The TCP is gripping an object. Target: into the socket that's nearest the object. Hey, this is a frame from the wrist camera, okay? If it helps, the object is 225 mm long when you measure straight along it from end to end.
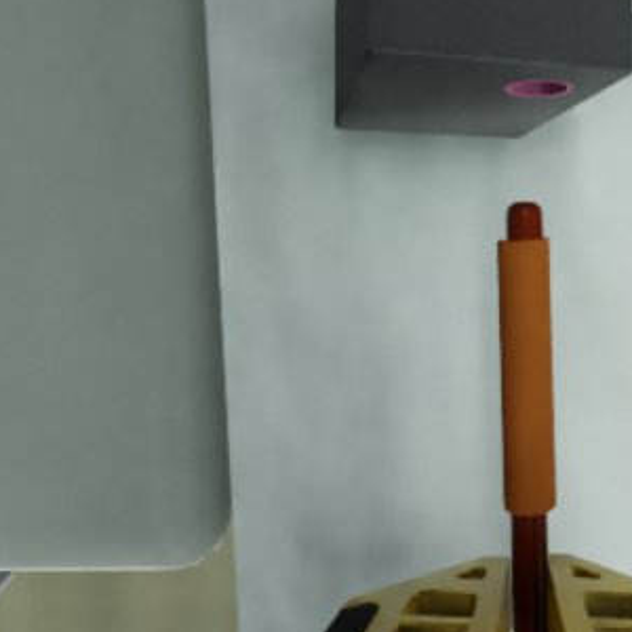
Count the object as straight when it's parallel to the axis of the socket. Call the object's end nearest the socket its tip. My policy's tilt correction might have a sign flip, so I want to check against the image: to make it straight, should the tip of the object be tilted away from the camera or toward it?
The tip should be tilted away from the camera.

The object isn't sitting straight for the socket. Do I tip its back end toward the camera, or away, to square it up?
Toward

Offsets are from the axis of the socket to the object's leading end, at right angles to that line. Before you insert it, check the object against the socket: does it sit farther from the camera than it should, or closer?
Closer
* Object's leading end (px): [523, 201]
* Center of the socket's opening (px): [538, 89]
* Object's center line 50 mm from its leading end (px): [528, 456]
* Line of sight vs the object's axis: 87°
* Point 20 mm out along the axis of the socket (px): [539, 186]
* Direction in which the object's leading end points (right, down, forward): [-0.02, -1.00, 0.00]
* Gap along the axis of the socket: 23 mm
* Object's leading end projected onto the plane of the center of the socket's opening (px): [522, 84]
